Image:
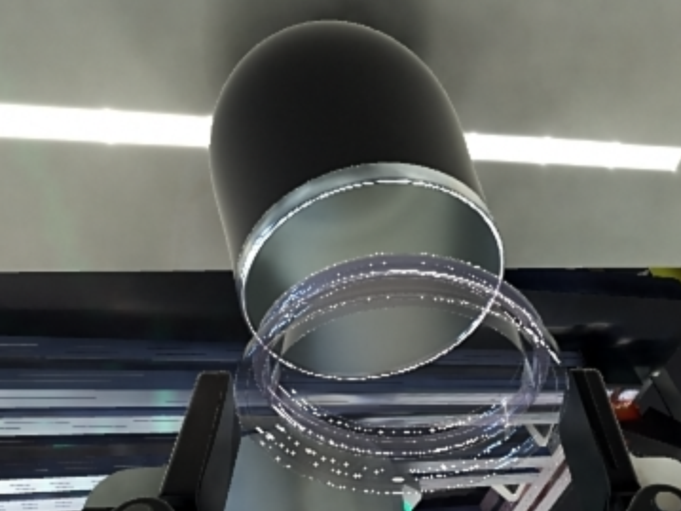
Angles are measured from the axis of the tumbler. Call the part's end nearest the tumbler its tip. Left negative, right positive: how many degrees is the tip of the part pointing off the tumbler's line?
12°
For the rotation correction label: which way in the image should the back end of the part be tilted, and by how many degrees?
Right, 12°
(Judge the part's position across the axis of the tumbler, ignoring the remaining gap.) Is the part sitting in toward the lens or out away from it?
in
